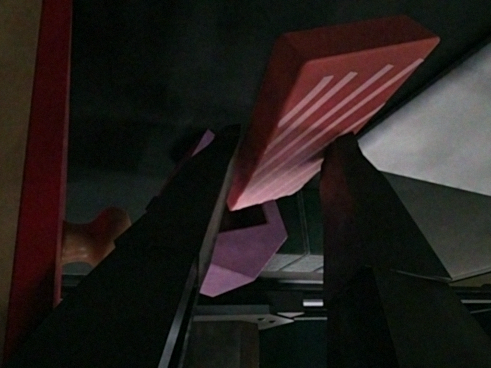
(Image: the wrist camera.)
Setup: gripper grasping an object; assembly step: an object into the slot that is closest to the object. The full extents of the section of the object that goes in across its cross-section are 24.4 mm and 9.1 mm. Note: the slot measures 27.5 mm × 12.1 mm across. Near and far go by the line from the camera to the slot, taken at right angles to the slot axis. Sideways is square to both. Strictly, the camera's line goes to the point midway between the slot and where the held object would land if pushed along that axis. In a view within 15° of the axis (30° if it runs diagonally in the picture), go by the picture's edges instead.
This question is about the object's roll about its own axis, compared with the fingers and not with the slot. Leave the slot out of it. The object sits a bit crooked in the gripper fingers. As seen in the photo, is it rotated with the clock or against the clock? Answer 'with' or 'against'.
against

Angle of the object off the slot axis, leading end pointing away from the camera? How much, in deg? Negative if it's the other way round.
22

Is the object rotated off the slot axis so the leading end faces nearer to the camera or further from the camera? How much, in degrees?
22 degrees further

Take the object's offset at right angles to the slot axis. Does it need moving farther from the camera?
No.

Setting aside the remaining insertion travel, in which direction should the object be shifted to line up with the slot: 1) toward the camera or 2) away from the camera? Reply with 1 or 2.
1
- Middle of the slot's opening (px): (234, 213)
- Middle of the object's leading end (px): (258, 191)
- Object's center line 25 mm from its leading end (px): (276, 164)
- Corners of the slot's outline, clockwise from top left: (197, 202), (257, 195), (267, 223), (206, 234)
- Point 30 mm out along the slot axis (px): (281, 180)
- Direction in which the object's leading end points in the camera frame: [-0.17, 0.32, 0.93]
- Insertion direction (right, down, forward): [-0.52, 0.41, 0.75]
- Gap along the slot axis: 14.7 mm
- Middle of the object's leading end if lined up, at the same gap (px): (255, 198)
